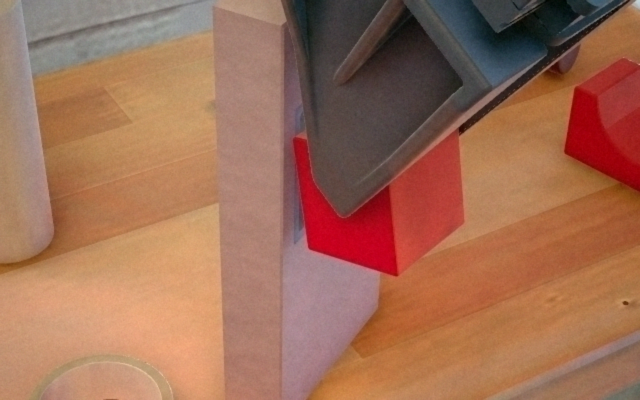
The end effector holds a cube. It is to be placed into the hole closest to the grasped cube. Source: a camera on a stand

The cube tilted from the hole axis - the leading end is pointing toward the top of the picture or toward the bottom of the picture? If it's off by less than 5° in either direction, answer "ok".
ok
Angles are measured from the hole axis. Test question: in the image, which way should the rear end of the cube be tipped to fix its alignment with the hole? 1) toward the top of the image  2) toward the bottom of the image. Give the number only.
2
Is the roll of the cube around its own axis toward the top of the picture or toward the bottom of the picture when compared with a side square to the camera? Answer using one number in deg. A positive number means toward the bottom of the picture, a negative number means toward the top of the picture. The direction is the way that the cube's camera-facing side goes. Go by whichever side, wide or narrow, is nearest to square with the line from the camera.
35
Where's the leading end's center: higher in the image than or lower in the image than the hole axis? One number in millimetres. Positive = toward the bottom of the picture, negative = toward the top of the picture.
6.3
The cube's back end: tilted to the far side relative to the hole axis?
No
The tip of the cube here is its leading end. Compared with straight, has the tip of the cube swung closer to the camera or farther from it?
farther
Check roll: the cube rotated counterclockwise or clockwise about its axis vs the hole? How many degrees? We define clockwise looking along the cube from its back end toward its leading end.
Clockwise, 2°
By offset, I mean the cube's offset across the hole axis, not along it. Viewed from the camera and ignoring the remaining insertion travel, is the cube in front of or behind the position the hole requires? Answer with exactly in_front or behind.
in_front
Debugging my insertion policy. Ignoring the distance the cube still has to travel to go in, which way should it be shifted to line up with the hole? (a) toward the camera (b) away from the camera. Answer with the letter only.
b
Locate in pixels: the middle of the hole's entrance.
[331, 142]
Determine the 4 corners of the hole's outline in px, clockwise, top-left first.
[300, 113], [365, 52], [359, 167], [298, 232]
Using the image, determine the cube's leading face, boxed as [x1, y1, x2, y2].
[290, 91, 376, 250]
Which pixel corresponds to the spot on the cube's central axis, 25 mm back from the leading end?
[418, 192]
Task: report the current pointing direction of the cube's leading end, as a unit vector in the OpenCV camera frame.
[-0.77, -0.23, 0.60]
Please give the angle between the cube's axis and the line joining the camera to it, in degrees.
53°
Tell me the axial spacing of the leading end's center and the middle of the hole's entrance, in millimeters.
5.8 mm
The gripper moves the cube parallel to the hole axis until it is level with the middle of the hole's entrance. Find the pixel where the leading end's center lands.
[315, 163]
